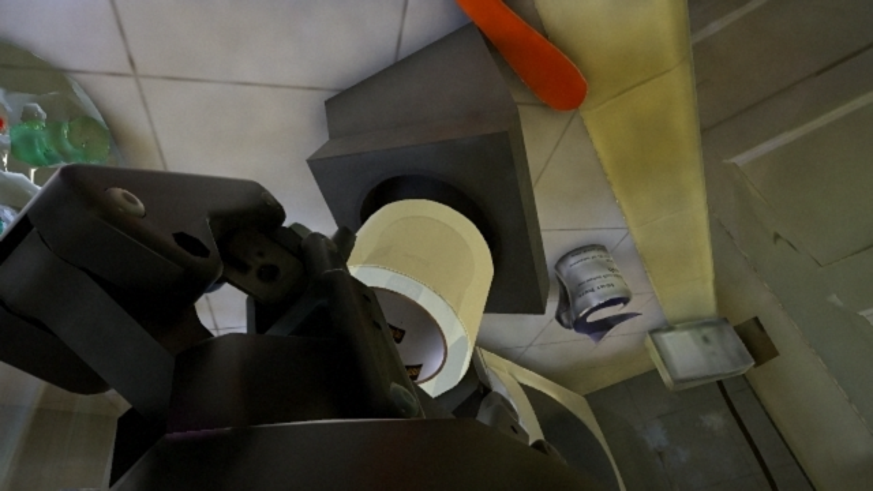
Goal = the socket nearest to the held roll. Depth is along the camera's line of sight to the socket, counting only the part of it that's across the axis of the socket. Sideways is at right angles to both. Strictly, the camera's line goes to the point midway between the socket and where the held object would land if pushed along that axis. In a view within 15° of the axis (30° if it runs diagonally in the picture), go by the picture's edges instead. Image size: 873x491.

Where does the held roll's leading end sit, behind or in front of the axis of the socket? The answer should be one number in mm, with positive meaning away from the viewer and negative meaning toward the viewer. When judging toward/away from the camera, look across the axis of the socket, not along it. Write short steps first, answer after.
Leading end at [424, 261], socket at [425, 237]
Gap along the axis ≈ 7.4 mm
Pushed straight in, it lands at [429, 250]
Its miss has a component of 9.8 px away from the viewer
Scale that way ≈ 1.72 px/mm
Offset = 9.8 / 1.72 = 5.7 mm
Answer: 5.7
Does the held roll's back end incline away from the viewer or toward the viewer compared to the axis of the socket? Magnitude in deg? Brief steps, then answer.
Leading end at [424, 261]
30 mm back along its center line: [401, 305]
If it were straight, that would be at [397, 312]
The difference has a component of 7.3 px toward the viewer
At about 1.71 px/mm, that's 7.3 / 1.71 = 4.3 mm
Its back end leans asin(4.3 / 30) = 8° that way, so its leading end points away from the viewer
Answer: Toward, 8°
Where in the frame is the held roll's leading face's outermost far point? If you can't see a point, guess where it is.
[399, 306]
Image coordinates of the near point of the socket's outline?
[452, 184]
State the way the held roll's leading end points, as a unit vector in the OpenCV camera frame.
[0.25, -0.51, 0.82]
